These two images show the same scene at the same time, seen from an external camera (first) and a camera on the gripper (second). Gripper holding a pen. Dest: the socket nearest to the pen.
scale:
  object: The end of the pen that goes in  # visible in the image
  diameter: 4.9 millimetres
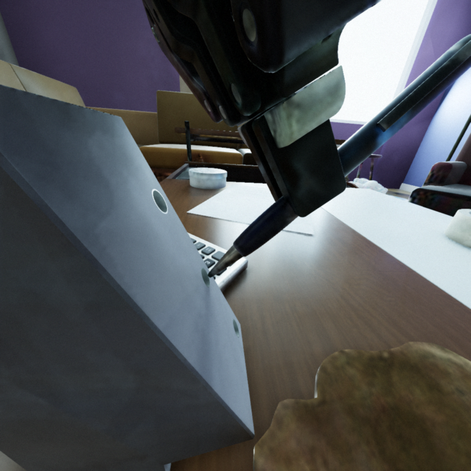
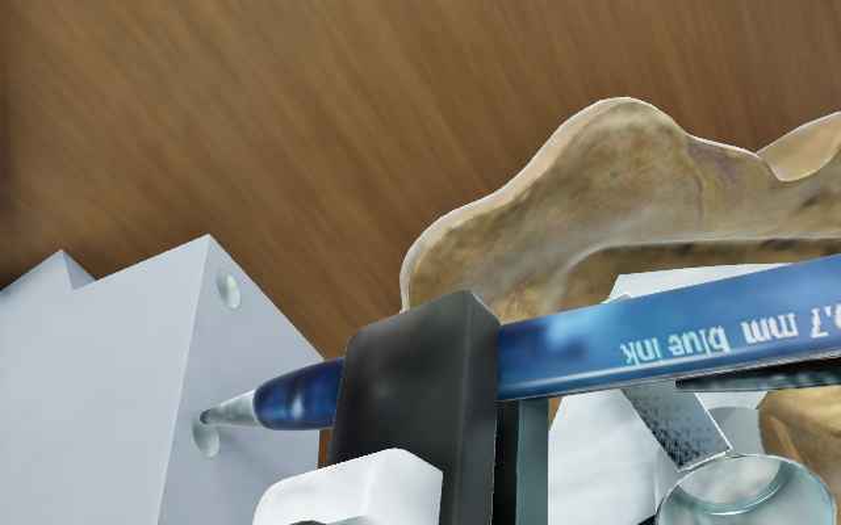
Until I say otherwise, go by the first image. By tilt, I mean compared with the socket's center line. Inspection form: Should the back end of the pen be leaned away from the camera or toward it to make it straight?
The back end should be leaned 2° away from the camera.

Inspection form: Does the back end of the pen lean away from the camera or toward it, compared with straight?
The back end leans 2° toward the camera.

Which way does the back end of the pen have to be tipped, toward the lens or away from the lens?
Away from the lens

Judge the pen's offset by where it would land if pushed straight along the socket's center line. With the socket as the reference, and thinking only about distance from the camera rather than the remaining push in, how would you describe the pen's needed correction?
Closer to the camera

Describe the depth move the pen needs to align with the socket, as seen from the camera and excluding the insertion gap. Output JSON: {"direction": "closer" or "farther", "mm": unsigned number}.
{"direction": "closer", "mm": 2.8}

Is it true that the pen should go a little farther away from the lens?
No

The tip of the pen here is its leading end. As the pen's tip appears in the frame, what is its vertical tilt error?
Tip tilted down

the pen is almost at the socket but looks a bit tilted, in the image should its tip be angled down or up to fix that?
its tip should be angled up.
